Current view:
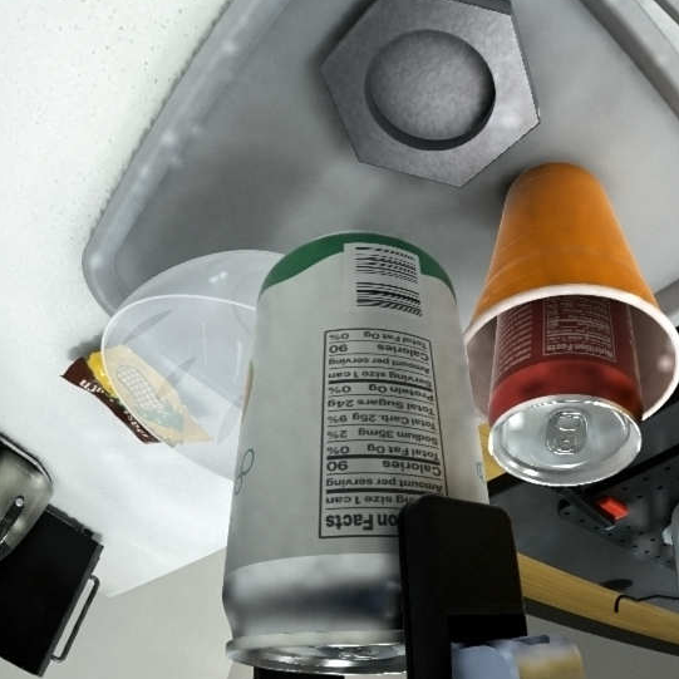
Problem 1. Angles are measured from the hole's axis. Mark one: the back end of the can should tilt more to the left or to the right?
left
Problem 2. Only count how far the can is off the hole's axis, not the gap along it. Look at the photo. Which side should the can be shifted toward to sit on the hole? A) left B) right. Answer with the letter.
B
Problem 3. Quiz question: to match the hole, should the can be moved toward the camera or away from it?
Toward it
